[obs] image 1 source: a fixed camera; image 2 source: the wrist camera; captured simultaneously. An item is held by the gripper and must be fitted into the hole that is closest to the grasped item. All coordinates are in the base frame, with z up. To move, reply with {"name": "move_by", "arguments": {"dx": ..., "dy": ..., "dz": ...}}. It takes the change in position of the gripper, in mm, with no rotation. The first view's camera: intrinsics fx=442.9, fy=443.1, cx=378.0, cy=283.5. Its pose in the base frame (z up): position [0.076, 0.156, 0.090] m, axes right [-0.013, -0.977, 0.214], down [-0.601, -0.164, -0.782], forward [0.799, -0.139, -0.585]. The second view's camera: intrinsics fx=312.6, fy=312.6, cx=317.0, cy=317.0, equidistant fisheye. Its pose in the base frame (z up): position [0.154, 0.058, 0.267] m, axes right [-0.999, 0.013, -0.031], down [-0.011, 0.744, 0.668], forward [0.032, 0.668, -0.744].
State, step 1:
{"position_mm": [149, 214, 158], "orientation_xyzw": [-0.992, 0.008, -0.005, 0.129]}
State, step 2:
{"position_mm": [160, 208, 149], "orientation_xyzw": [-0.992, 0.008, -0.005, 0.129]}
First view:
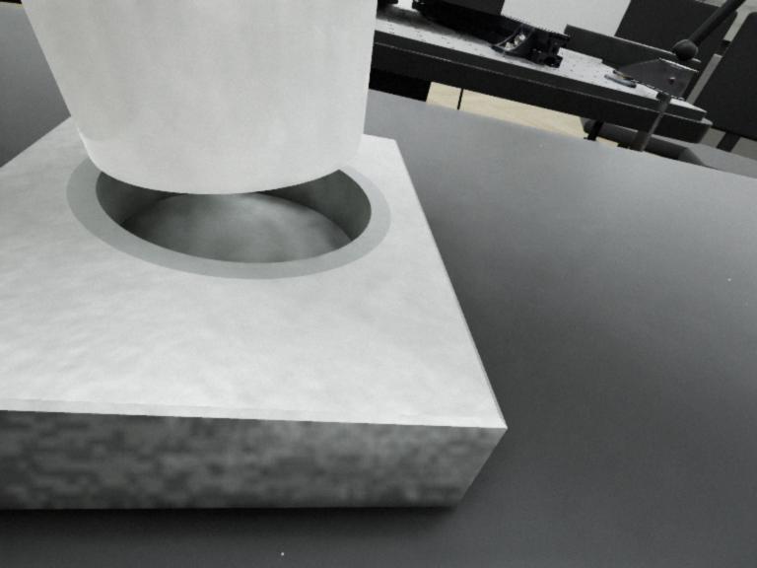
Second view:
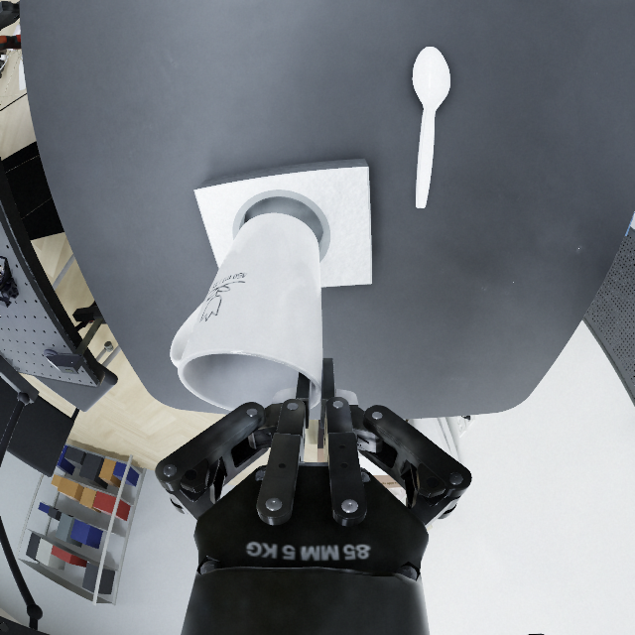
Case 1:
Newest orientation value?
[-0.992, 0.008, -0.005, 0.129]
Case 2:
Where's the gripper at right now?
[160, 208, 149]
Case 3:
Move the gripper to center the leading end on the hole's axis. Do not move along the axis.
{"name": "move_by", "arguments": {"dx": -2, "dy": -4, "dz": 0}}
